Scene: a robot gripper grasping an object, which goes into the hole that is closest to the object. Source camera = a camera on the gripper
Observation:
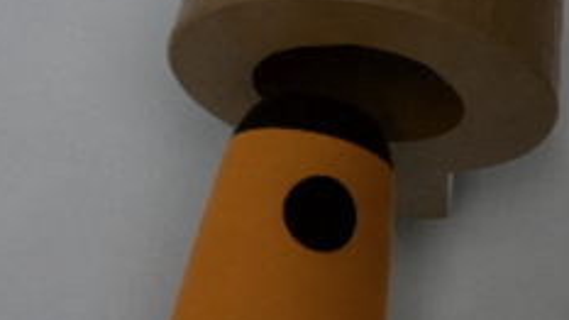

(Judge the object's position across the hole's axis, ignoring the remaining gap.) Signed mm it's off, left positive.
4.4 mm
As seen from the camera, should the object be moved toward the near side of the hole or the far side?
near
